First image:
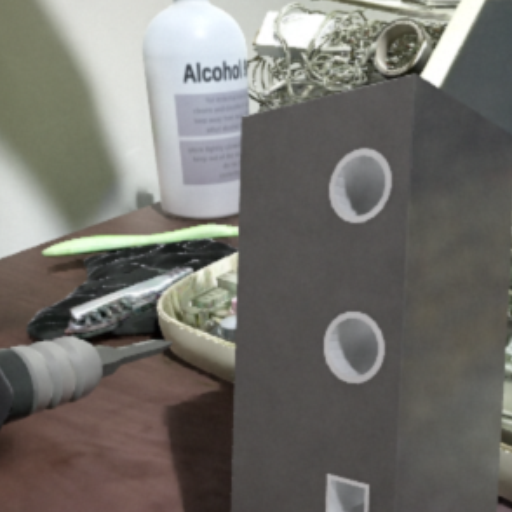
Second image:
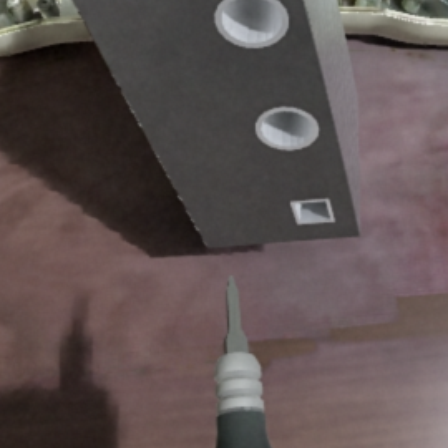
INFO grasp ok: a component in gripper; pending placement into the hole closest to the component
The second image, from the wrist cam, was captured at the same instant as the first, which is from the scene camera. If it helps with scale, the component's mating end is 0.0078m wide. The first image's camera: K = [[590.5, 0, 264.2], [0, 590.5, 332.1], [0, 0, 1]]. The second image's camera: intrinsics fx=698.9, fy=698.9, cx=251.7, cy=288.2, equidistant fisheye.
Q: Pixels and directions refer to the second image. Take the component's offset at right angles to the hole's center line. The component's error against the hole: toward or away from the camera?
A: Away
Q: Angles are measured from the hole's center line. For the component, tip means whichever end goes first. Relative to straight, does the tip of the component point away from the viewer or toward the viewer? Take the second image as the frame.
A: toward
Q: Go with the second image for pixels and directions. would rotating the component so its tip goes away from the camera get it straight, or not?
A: yes
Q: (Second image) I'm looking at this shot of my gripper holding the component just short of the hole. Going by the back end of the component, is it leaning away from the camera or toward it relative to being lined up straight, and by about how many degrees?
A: Away from the camera, 5°
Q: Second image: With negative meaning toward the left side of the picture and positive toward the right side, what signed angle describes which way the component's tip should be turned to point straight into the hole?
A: +9°
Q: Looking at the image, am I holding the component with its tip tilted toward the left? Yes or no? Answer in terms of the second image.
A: Yes
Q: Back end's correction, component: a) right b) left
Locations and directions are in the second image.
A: b
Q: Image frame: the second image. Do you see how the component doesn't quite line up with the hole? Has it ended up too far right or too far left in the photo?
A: It's ended up too far left.
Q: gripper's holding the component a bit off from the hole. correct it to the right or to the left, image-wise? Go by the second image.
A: to the right
